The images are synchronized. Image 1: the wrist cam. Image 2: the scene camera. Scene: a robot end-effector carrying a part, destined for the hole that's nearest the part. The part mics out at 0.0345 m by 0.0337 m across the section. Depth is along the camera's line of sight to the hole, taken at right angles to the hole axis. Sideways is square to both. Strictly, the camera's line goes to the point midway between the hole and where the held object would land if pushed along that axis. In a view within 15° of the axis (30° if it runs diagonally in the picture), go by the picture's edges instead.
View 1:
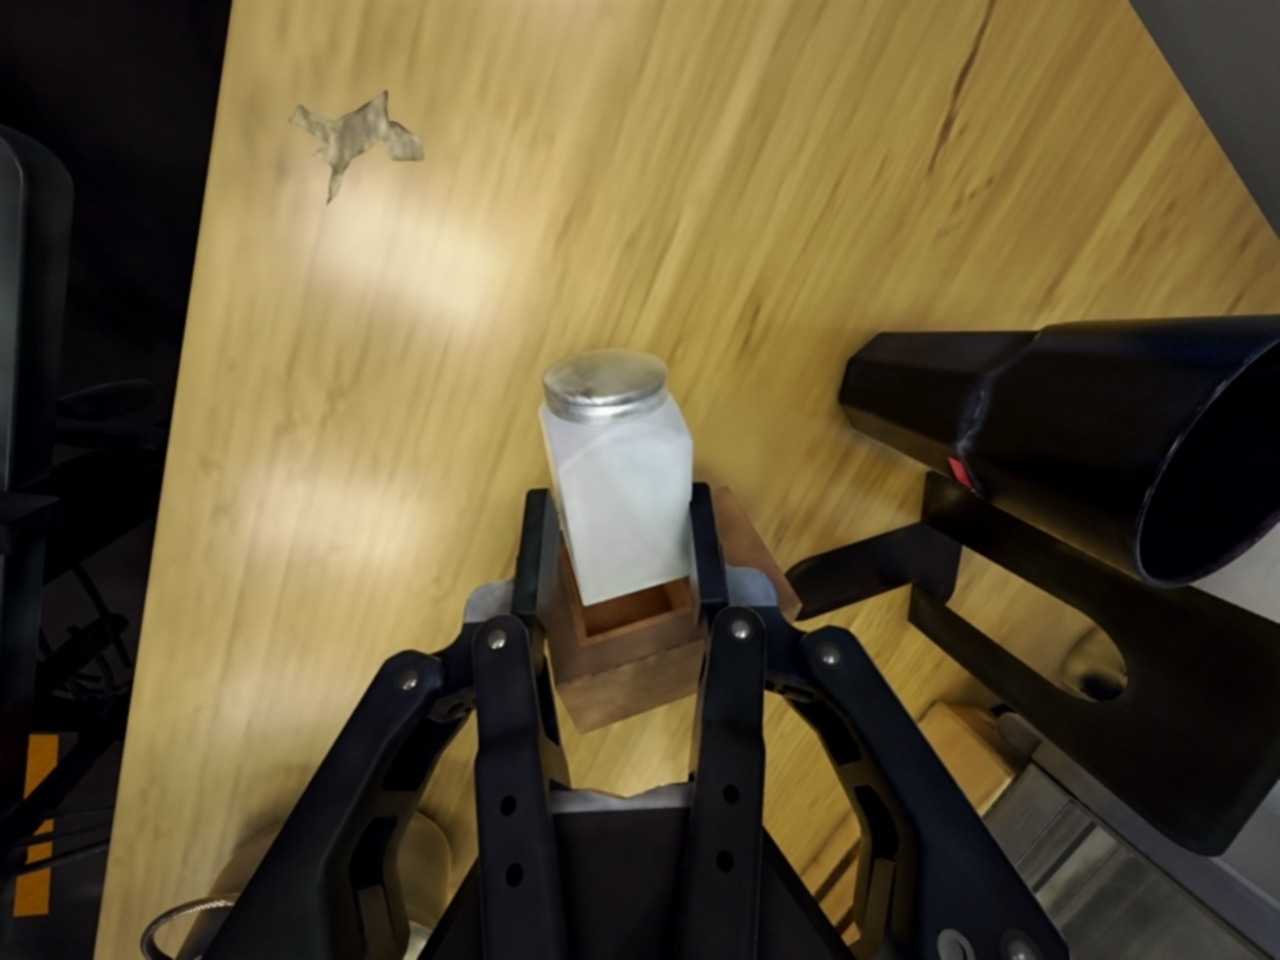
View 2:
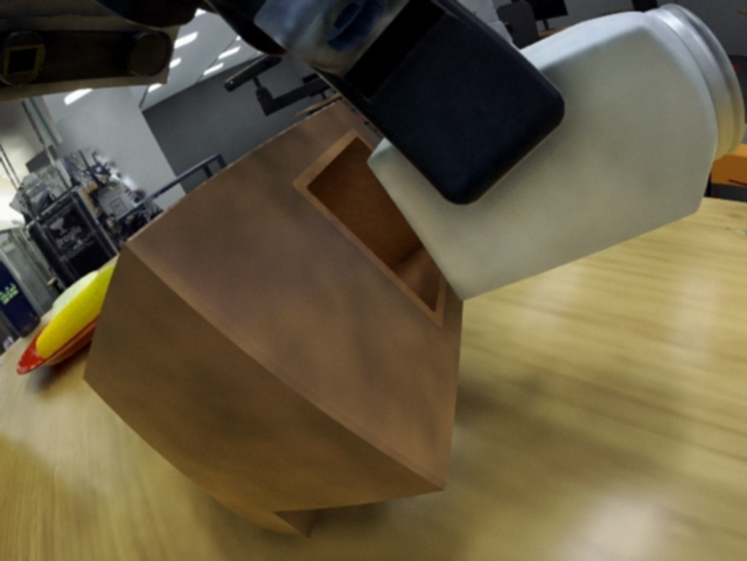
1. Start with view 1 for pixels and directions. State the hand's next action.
Swing the part's rear end 11° toward the camera, pivoting on its leading end. Move the part 2.5 mm toward the camera. Then push it straight in.

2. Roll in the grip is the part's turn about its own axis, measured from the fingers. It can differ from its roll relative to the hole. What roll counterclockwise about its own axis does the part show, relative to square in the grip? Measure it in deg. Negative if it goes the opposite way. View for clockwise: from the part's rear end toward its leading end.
17
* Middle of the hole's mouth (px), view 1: (625, 575)
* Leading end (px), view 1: (622, 554)
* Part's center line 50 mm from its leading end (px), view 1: (610, 423)
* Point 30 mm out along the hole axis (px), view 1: (619, 522)
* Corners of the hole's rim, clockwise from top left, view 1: (564, 548), (657, 522), (693, 604), (585, 638)
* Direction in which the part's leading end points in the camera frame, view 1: [0.05, 0.81, 0.59]
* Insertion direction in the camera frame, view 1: [0.03, 0.68, 0.73]
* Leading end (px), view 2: (429, 197)
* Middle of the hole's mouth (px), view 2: (391, 212)
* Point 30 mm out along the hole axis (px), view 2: (497, 130)
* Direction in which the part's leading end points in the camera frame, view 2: [-0.79, 0.33, 0.52]
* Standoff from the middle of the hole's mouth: 9.2 mm
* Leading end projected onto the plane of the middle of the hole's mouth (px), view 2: (398, 220)
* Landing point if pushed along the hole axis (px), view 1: (624, 568)
